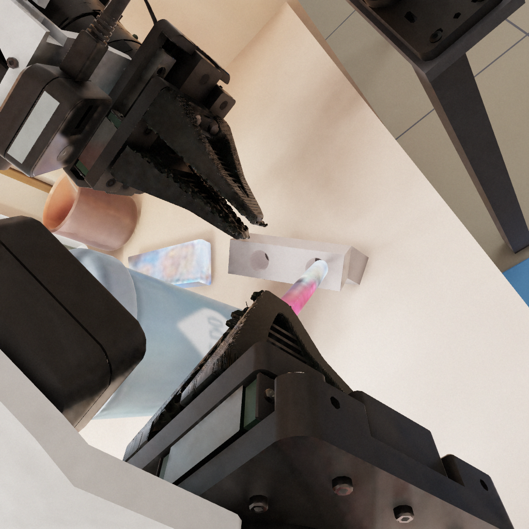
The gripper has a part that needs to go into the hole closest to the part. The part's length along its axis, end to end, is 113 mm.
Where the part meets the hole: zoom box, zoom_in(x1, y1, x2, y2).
zoom_in(280, 220, 380, 320)
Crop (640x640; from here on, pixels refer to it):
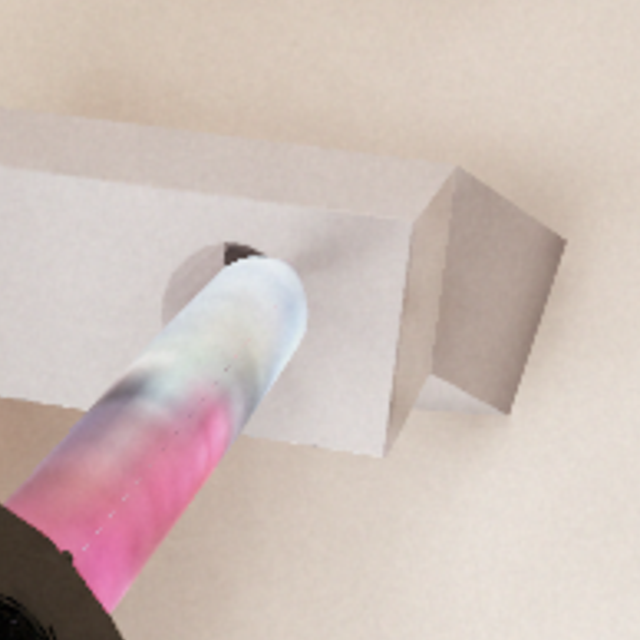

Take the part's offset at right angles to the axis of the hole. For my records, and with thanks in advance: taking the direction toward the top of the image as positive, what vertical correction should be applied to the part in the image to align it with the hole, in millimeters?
-5 mm

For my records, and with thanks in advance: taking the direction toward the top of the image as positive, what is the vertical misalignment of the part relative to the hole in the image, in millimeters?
+5 mm

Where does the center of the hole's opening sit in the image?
(228, 315)

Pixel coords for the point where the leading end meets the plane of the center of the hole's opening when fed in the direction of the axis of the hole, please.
(288, 273)

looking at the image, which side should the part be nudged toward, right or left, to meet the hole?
left

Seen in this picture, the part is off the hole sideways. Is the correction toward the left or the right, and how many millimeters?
Toward the left, 6 mm

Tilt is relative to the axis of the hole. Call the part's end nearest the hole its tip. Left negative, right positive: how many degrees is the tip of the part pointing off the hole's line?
3°

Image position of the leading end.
(282, 279)

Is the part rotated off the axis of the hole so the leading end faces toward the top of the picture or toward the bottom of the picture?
Up

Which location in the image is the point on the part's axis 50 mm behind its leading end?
(150, 443)

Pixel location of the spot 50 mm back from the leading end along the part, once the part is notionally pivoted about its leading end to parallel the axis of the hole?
(186, 383)
